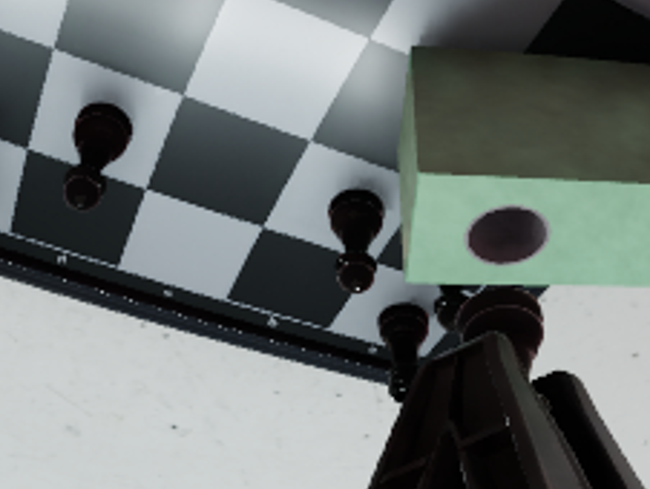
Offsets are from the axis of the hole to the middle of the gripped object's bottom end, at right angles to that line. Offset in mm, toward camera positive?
9.6 mm
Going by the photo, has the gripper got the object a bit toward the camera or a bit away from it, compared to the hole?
A bit toward the camera, 9.6 mm.
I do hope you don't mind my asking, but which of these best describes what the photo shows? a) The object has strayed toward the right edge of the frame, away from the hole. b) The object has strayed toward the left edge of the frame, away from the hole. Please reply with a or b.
b
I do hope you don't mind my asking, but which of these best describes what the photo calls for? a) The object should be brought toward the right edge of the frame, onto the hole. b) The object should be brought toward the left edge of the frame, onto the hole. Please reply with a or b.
a
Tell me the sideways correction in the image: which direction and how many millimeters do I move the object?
Right, 3.2 mm
